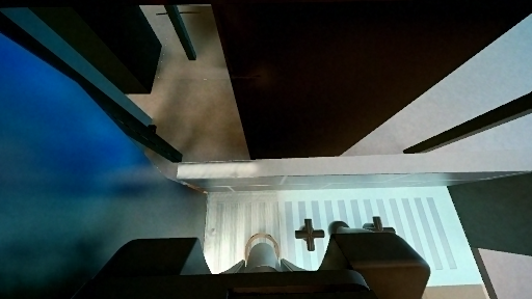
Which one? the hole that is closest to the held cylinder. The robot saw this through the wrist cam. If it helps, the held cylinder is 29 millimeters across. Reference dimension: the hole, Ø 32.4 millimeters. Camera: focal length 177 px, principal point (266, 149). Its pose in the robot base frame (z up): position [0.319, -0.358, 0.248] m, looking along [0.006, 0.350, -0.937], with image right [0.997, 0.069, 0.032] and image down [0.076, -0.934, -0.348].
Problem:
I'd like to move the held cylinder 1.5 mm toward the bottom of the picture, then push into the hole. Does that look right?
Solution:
No. That move goes the wrong way. Shift the held cylinder 1.5 mm toward the top of the picture. Then push it straight in.
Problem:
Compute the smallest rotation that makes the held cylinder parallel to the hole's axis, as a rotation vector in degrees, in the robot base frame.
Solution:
[-1, 0, 0]
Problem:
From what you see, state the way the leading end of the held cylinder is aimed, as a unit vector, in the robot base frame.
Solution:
[0.00, 0.01, -1.00]
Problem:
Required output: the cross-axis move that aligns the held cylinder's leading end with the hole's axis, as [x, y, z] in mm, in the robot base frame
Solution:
[-0.2, 1.5, 0.0]
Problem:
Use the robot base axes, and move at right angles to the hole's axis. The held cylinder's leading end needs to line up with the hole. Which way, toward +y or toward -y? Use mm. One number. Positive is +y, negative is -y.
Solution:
1.5
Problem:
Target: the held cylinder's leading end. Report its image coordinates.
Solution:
(262, 257)
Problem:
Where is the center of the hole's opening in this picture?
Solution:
(262, 252)
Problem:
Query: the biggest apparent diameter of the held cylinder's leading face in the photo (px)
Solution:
31 px
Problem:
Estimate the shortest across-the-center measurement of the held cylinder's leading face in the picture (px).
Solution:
27 px
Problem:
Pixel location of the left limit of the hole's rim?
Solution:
(247, 253)
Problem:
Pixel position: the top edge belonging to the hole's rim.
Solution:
(262, 237)
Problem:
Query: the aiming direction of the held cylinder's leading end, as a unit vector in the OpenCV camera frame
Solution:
[-0.03, 0.34, 0.94]
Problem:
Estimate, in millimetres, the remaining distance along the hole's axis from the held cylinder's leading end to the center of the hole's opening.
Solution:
Can't tell exactly from nearly end-on: roughly 2 to 26 mm. A side view would settle it.
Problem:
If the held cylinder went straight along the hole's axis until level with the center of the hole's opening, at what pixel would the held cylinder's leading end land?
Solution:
(262, 254)
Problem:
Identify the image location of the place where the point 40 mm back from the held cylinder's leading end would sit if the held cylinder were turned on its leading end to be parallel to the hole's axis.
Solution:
(263, 268)
